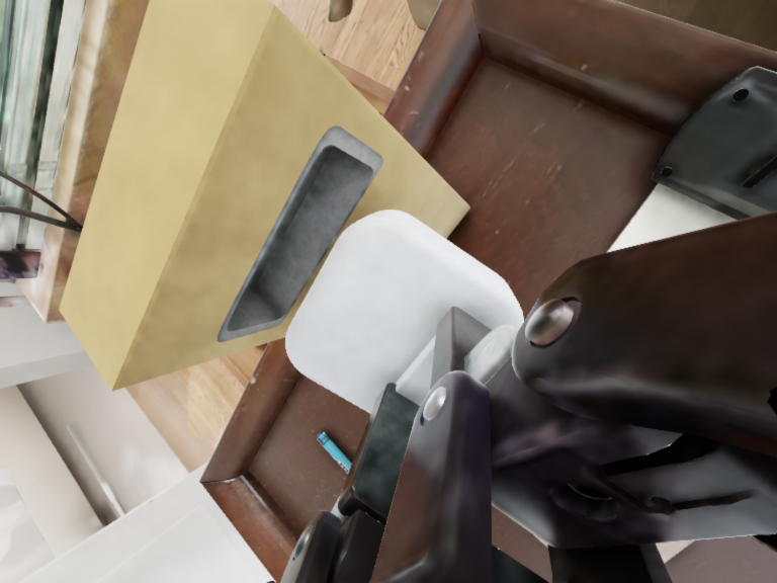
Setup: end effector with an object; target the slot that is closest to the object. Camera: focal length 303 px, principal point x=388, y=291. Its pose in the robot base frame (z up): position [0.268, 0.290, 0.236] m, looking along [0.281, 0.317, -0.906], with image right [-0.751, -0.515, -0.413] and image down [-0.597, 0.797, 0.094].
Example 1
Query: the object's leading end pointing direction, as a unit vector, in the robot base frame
[0.94, -0.03, 0.33]
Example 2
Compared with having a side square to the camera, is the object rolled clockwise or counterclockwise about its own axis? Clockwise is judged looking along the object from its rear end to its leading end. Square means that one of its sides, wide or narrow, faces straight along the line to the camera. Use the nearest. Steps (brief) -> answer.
Across its leading end, its midline runs from x=293, y=326 to x=357, y=216
Square to the camera, that would run from x=282, y=334 to x=361, y=219
So it's rolled about 26° counterclockwise
=> counterclockwise
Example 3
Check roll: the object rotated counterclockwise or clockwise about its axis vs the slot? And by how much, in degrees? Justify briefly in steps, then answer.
Across its leading end, its midline runs from x=293, y=326 to x=357, y=216
Matched to the slot, that would run from x=292, y=327 to x=357, y=215
So it's rolled about 2° counterclockwise
=> counterclockwise, 2°
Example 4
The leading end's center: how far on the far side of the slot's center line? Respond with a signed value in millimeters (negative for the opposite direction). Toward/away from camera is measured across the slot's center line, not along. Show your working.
Leading end at x=322, y=275, slot at x=298, y=251
Gap along the axis ≈ 9.9 mm
Pushed straight in, it lands at x=302, y=256
Its miss has a component of 6.4 px away from the camera
Scale that way ≈ 1.71 px/mm
Offset = 6.4 / 1.71 = 3.7 mm
=> 3.7
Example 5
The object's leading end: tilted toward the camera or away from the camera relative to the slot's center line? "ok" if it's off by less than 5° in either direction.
toward
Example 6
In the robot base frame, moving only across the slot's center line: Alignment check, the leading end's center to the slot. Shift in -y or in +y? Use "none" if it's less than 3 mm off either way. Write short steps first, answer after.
Move down in the image ≈ -0.2 mm, along [0.06, 0.89, 0.46]
Move away from the camera ≈ -3.8 mm, along [0.03, 0.45, -0.89]
y: -0.2 × 0.89 + -3.8 × 0.45 = -1.9 mm
=> none
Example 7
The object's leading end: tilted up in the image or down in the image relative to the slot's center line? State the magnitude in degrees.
down, 11°
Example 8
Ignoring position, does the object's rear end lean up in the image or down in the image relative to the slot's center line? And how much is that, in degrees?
up, 11°
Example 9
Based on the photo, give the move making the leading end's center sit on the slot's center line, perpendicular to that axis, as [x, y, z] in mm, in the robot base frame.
[-0.1, -1.9, 3.3]
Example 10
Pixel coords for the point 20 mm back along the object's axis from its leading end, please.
x=375, y=310
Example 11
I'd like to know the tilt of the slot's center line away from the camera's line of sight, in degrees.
58°
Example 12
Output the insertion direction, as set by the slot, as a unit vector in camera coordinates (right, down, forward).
[-0.71, -0.65, 0.26]
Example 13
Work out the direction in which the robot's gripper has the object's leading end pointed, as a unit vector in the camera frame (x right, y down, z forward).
[-0.83, -0.56, -0.05]
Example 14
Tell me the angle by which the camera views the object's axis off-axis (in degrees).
81°
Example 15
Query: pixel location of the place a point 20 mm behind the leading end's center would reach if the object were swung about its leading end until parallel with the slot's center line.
x=366, y=318
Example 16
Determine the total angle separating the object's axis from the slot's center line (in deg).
20°
